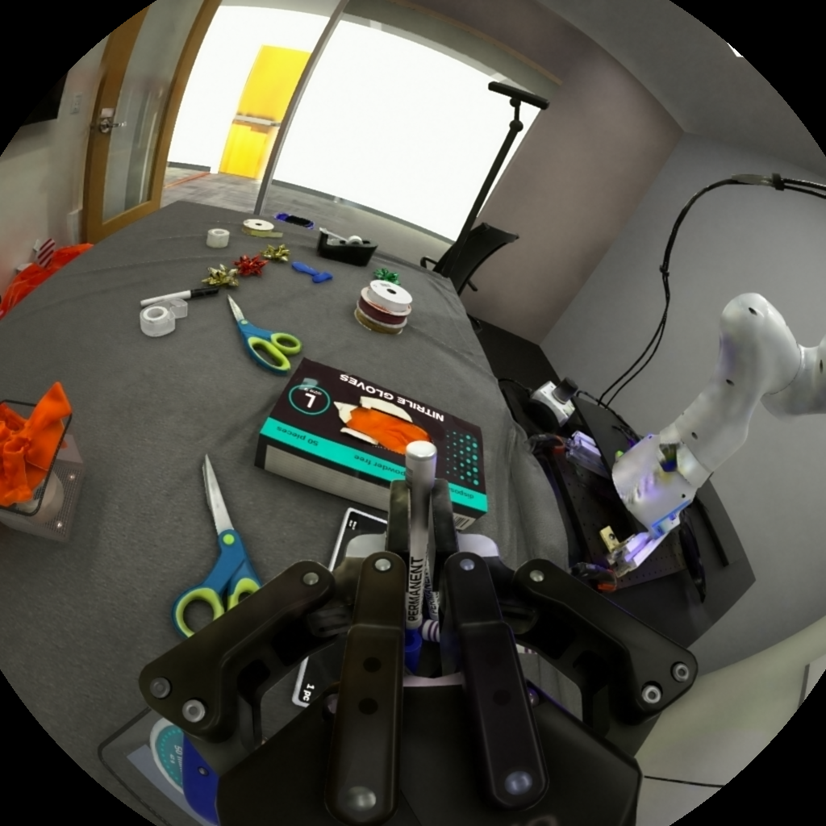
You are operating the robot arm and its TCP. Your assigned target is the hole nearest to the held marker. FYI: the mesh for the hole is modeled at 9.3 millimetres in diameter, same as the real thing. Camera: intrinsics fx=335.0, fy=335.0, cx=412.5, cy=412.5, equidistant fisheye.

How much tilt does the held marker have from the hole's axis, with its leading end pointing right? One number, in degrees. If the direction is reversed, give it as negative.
+1
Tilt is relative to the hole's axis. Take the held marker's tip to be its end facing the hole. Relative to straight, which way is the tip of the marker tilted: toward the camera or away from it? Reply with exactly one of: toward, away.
away
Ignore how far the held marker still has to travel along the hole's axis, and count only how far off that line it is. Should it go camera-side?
No.
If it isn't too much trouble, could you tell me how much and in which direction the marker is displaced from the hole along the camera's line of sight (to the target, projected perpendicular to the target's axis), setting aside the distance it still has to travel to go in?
2.0 mm toward the camera
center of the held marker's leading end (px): (410, 636)
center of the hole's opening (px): (406, 639)
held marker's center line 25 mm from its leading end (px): (411, 618)
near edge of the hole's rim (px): (406, 645)
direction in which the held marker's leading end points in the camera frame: [-0.03, 0.89, 0.45]
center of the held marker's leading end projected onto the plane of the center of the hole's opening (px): (409, 642)
